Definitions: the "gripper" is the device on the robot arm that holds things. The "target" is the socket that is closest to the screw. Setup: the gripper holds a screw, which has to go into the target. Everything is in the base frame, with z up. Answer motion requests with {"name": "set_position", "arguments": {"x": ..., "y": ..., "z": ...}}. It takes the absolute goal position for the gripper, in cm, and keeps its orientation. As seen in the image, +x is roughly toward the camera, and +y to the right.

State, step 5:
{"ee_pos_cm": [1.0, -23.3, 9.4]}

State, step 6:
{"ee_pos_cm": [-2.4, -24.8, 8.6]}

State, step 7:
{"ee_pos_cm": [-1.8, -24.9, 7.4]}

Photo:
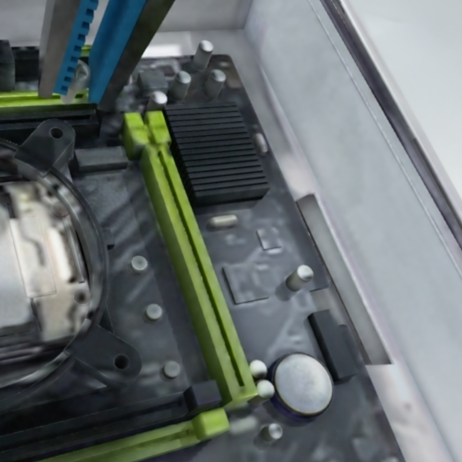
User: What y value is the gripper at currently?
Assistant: -24.9

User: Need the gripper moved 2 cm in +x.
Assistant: {"name": "set_position", "arguments": {"x": 0.2, "y": -24.9, "z": 7.4}}

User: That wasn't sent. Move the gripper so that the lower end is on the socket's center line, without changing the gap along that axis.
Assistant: {"name": "set_position", "arguments": {"x": -1.6, "y": -25.1, "z": 7.4}}
